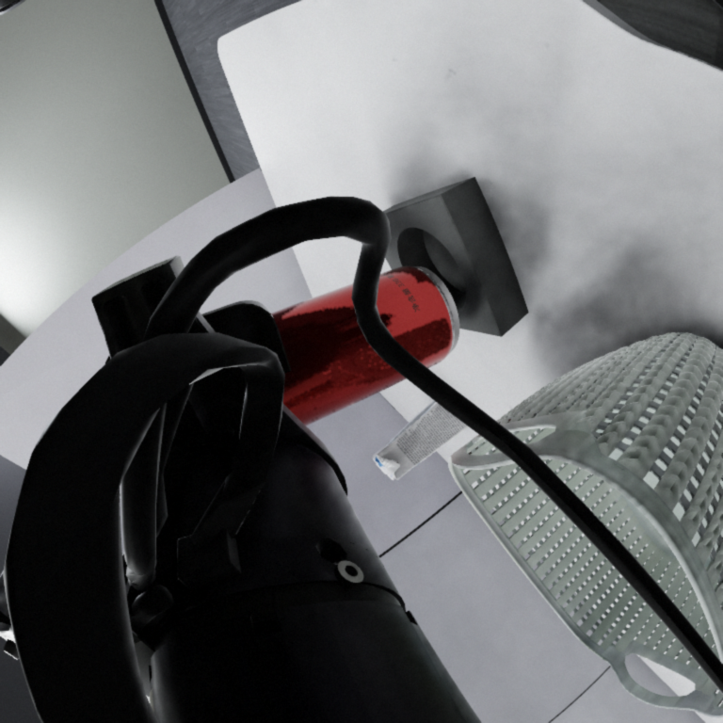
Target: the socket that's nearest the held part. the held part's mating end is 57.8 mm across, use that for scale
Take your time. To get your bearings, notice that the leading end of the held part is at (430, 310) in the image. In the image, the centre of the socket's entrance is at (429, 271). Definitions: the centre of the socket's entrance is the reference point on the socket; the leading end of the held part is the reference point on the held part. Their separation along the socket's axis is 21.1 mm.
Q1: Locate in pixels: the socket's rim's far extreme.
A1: (412, 285)

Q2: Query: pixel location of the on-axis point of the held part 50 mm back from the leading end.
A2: (353, 342)

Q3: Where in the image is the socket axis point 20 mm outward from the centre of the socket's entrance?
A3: (405, 287)

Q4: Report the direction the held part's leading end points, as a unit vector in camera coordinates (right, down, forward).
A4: [0.87, -0.38, 0.31]

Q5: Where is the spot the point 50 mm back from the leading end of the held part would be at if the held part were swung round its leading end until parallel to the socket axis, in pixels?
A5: (361, 361)

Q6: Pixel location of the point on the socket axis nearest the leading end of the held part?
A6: (404, 288)

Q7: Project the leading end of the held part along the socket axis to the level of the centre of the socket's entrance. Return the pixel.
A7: (455, 291)

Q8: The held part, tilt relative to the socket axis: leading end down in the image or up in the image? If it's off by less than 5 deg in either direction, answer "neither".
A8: Down

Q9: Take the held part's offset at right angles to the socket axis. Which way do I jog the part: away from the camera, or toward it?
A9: away

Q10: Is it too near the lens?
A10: Yes

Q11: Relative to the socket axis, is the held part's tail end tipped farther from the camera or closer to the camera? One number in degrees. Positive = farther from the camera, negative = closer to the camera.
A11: -5

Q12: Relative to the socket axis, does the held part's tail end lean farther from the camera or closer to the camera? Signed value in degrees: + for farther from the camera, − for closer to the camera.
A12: -5
